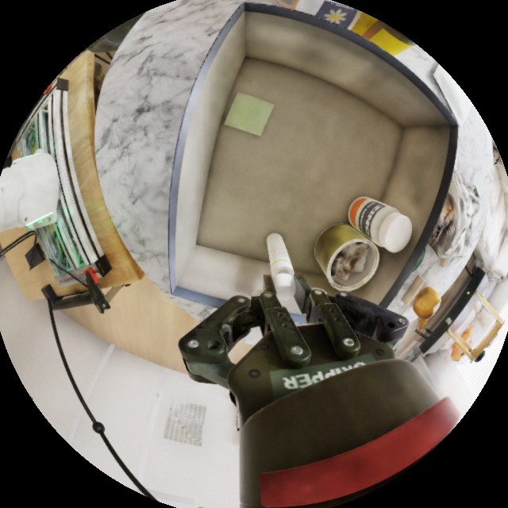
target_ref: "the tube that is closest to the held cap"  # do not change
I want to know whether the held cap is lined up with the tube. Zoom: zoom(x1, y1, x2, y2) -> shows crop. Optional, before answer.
zoom(230, 230, 330, 330)
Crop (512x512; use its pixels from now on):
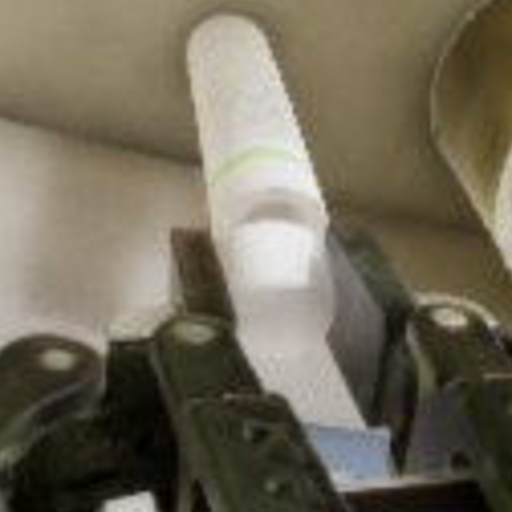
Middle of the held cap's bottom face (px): [263, 264]
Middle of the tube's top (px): [272, 234]
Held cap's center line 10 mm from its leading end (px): [269, 306]
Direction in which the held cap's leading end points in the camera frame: [-0.01, -0.65, 0.76]
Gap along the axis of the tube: 15 mm
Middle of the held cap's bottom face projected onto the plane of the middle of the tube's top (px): [253, 220]
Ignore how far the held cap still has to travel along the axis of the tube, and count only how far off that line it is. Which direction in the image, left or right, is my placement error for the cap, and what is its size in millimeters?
Left, 3 mm
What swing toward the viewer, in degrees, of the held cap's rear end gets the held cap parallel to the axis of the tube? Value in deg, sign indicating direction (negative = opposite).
13
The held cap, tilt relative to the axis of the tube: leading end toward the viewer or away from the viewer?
Toward
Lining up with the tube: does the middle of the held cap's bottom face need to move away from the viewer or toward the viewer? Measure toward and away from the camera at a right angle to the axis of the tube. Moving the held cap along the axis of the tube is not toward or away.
Away
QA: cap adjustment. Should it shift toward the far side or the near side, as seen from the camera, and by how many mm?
Far side, 5 mm
